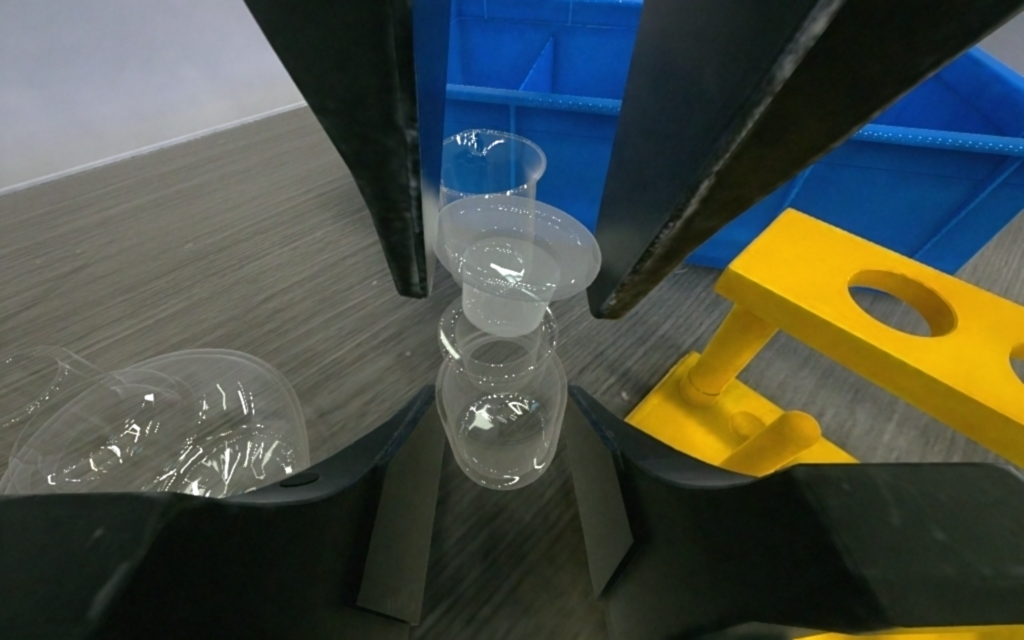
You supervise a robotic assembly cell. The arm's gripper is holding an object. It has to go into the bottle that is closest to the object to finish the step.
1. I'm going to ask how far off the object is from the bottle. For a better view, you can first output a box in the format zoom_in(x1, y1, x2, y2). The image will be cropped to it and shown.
zoom_in(380, 200, 570, 390)
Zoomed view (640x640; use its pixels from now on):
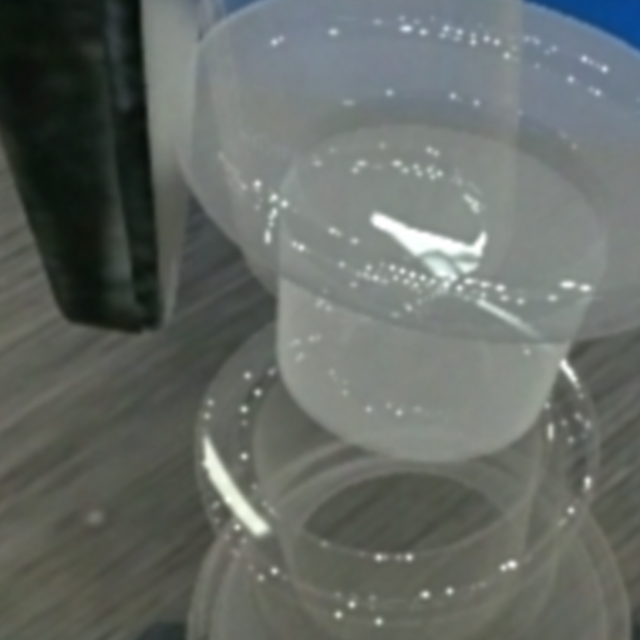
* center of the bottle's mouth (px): x=396, y=427
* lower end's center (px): x=414, y=362
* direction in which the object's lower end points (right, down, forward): [-0.18, 0.72, 0.67]
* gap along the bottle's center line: 6.4 mm
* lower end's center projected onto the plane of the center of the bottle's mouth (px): x=416, y=412
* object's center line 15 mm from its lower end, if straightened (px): x=408, y=220

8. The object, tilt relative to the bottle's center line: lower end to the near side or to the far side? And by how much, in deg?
7° to the near side

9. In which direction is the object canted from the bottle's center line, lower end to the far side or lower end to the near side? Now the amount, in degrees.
7° to the near side

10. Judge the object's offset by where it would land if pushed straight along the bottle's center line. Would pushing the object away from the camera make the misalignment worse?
Yes

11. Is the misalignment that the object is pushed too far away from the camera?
Yes

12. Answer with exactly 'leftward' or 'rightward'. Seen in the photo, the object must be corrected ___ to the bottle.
leftward

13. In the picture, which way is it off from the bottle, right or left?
right

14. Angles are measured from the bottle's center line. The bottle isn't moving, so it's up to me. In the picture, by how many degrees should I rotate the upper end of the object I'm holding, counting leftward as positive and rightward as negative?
11°
